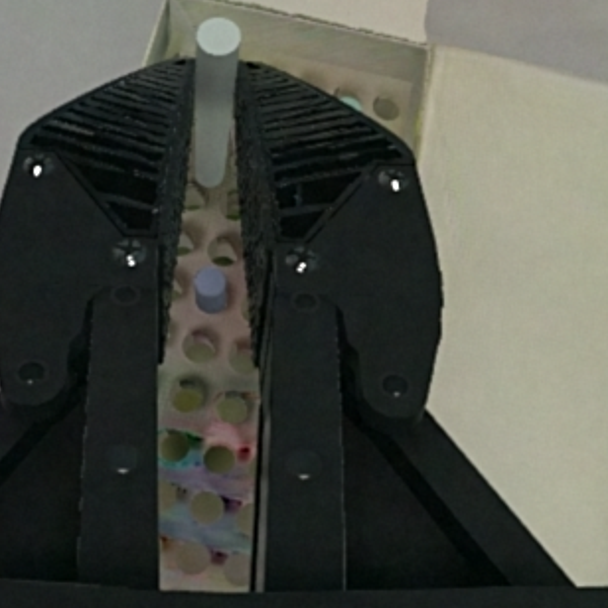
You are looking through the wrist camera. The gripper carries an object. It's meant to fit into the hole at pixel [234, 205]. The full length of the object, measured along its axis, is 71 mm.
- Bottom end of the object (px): (209, 174)
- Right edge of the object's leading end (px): (223, 174)
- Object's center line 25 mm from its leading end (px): (211, 135)
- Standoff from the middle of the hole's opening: 8.8 mm
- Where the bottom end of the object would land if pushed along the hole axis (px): (209, 185)
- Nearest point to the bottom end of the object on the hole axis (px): (235, 194)
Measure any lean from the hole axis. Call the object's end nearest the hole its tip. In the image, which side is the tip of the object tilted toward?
Left
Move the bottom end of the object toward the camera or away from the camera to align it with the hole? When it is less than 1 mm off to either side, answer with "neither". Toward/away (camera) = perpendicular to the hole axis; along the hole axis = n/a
Toward
